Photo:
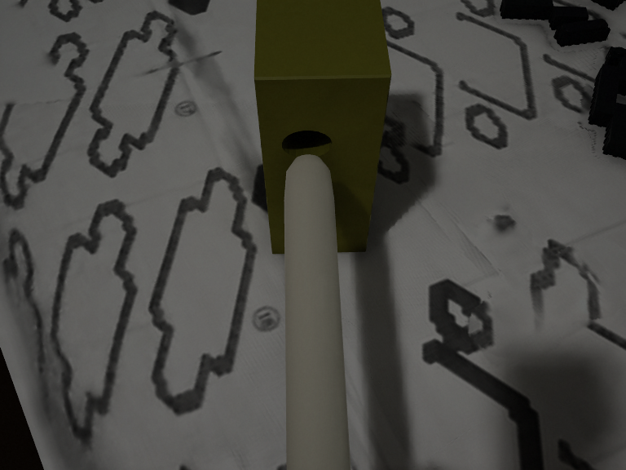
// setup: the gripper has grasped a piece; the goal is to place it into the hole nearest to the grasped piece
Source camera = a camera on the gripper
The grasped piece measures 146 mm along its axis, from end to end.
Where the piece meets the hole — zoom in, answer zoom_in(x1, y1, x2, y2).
zoom_in(180, 40, 430, 290)
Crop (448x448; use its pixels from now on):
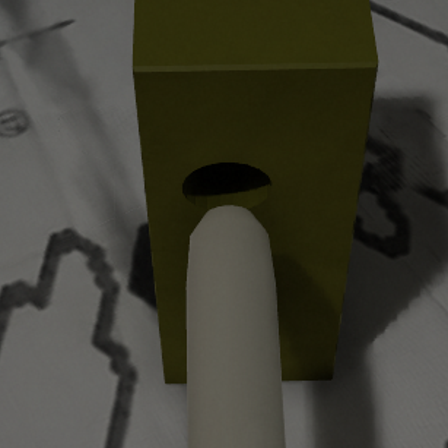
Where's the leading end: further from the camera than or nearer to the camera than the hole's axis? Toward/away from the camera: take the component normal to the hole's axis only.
nearer
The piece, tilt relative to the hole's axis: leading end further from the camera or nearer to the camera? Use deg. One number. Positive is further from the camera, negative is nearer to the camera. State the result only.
1
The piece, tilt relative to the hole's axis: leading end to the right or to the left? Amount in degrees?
0°
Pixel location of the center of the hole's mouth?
[227, 187]
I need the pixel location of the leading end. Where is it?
[228, 217]
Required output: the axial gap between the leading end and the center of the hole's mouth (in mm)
8.6
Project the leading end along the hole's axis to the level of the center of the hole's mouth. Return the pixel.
[226, 173]
